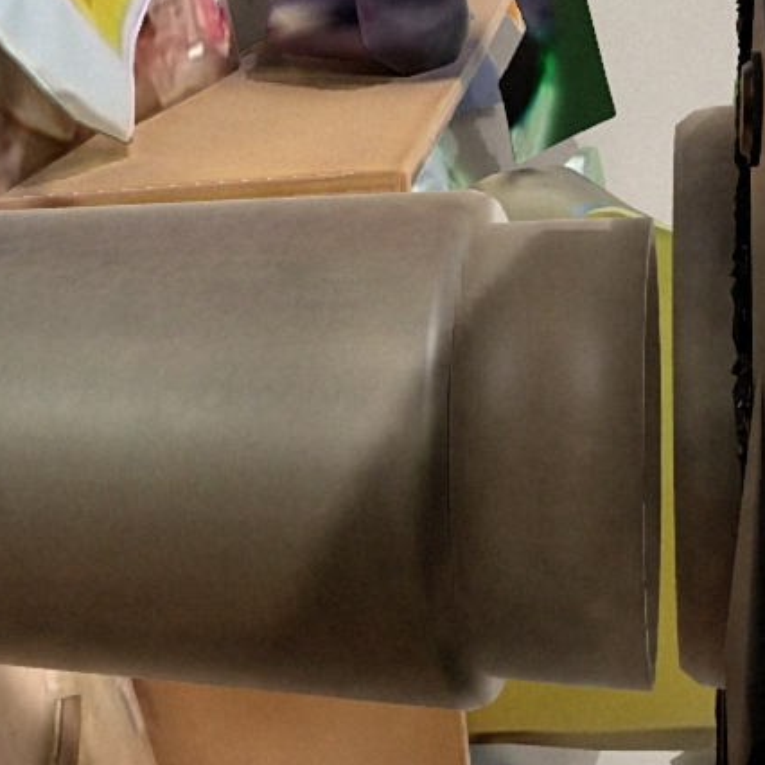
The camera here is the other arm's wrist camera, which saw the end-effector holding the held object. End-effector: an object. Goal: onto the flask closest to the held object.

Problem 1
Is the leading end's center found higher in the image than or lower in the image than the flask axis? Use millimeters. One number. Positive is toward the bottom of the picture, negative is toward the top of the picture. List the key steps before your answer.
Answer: Leading end at (679, 395), flask at (654, 455)
Gap along the axis ≈ 2.8 mm
Pushed straight on, it lands at (652, 395)
Its miss has a component of 60.4 px toward the top of the picture
Scale that way ≈ 8.87 px/mm
Offset = 60.4 / 8.87 = 6.8 mm
Answer: -6.8

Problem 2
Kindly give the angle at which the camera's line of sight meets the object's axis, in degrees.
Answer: 89

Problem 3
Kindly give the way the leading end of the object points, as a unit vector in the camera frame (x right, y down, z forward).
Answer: [-0.95, 0.01, 0.32]

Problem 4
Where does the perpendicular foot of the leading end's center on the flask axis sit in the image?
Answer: (680, 455)
